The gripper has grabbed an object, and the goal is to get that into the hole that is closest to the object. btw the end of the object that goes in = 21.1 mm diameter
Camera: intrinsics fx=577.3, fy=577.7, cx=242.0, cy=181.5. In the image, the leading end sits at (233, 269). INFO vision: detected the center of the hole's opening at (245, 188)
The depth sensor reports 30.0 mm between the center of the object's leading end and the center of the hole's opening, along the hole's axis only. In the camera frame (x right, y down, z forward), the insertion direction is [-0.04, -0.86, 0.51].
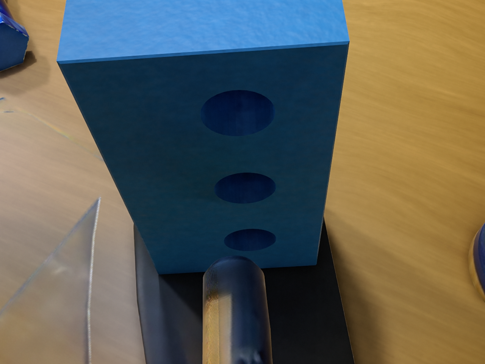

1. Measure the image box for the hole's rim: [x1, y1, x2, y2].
[214, 172, 276, 203]
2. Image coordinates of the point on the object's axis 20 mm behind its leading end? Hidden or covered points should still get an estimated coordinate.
(235, 320)
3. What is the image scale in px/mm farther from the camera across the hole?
1.4
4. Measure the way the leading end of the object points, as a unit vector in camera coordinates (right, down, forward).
[-0.04, -0.69, 0.73]
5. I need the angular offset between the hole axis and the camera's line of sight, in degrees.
59.9
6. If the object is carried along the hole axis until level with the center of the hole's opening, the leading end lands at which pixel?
(230, 193)
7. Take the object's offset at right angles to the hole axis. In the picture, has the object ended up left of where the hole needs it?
Yes
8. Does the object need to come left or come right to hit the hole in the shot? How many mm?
Right, 5 mm
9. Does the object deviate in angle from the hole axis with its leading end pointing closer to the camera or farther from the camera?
farther
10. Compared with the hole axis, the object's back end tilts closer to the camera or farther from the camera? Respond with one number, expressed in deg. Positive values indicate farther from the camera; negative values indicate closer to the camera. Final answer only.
-15.8
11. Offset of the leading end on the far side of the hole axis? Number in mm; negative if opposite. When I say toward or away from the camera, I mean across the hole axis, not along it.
3
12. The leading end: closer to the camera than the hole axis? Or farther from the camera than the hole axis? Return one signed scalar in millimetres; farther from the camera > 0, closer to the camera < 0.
3
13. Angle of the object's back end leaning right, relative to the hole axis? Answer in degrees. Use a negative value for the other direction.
0.4
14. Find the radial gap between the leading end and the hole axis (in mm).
6
